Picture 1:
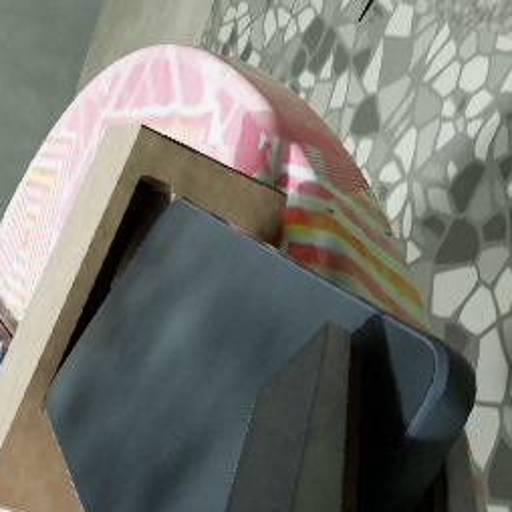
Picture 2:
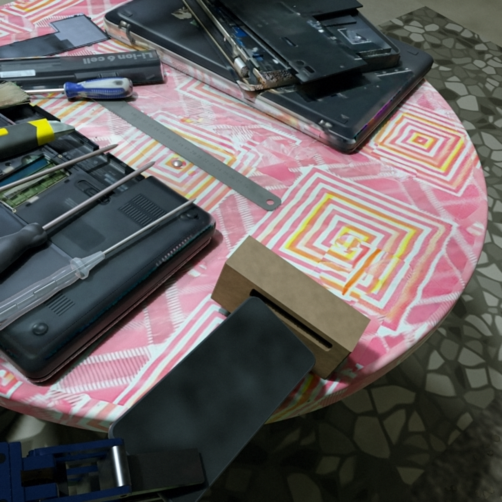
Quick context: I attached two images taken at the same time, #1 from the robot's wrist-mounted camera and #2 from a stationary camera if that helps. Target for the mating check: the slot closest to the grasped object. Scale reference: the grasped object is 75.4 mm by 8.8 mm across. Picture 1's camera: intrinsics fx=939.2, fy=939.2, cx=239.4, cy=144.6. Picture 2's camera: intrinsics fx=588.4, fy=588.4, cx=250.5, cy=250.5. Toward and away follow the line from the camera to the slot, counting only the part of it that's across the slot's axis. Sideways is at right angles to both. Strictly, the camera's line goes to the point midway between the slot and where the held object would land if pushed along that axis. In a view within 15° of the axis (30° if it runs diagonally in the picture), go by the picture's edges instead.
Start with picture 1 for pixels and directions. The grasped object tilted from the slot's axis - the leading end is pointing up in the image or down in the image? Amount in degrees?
7° up
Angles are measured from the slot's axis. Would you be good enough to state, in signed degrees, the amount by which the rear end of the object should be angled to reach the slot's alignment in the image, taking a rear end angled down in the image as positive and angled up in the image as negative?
-7°
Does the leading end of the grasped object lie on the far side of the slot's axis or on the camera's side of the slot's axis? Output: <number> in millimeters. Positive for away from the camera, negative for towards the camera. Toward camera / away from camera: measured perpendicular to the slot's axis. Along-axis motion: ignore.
0.0
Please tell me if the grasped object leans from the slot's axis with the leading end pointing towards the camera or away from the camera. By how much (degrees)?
1° away
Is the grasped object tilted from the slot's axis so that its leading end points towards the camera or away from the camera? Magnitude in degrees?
1° away
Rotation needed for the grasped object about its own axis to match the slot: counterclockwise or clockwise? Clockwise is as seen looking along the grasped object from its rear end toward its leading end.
Counterclockwise
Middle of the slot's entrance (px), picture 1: (110, 296)
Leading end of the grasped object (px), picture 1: (117, 300)
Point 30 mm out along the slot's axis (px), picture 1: (140, 313)
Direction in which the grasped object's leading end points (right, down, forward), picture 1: [-0.33, -0.10, 0.94]
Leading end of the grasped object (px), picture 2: (285, 326)
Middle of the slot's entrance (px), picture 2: (290, 320)
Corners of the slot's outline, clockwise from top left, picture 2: (252, 287), (333, 345), (327, 352), (248, 295)
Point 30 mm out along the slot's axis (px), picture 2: (271, 345)
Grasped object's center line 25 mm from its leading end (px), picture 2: (267, 345)
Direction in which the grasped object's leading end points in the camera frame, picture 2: [0.60, -0.51, 0.61]
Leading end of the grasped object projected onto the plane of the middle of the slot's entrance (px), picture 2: (290, 320)
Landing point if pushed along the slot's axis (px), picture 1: (110, 296)
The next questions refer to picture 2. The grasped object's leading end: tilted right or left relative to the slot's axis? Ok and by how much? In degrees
7° right
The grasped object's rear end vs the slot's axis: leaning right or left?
Left
